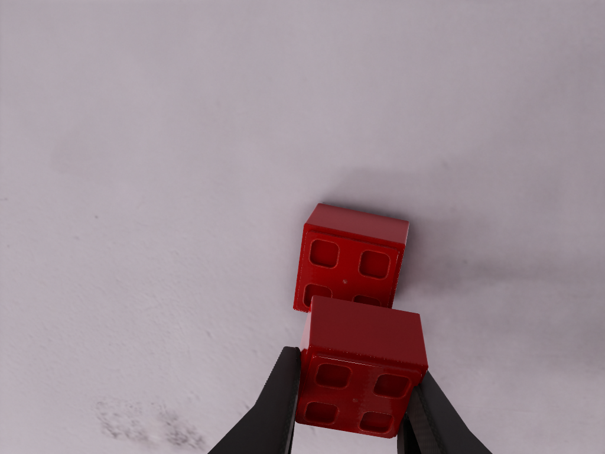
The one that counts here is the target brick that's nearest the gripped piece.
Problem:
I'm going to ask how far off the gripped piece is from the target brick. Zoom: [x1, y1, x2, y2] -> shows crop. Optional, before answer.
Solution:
[220, 174, 500, 454]
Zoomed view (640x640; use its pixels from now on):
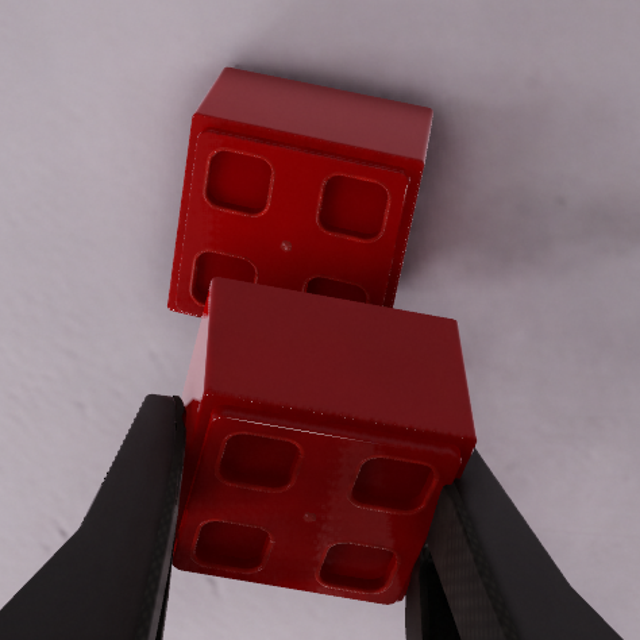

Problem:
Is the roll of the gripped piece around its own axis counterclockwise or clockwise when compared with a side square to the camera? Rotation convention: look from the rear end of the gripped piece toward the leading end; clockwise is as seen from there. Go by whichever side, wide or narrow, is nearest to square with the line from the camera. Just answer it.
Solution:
clockwise

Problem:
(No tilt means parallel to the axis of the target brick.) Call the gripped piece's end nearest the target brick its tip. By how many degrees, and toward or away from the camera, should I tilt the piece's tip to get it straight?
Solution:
10 degrees, away from the camera.

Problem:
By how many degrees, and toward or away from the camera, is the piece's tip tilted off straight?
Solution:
10 degrees, toward the camera.

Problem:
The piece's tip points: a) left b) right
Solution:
a

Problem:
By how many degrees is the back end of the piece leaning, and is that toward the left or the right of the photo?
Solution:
12°, toward the right.

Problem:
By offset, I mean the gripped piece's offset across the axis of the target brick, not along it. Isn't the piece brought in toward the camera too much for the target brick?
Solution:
No

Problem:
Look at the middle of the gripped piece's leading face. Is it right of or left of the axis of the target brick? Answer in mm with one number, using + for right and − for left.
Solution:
8

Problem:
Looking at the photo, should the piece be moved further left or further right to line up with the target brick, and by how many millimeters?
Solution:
Further left, 8 mm

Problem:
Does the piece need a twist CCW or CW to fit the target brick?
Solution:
It needs a 5° twist CCW.

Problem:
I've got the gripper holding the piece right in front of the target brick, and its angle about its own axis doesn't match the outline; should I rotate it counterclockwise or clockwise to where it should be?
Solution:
Rotate it 5° counterclockwise.

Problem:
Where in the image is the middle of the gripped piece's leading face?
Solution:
[307, 383]

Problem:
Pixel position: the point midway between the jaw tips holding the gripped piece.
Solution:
[298, 446]

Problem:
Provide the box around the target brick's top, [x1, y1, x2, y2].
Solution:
[172, 128, 412, 359]

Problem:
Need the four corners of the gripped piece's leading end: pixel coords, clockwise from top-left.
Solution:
[212, 274], [459, 319], [391, 480], [169, 442]

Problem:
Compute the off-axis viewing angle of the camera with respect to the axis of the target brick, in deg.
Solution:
29 degrees

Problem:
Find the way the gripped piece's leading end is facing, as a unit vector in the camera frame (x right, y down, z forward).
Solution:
[0.06, -0.56, 0.82]

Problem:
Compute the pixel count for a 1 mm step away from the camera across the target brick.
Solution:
6.5

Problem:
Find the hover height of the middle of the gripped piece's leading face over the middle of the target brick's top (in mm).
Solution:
11 mm

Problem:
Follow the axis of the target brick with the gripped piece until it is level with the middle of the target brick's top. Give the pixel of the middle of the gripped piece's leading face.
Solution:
[319, 340]
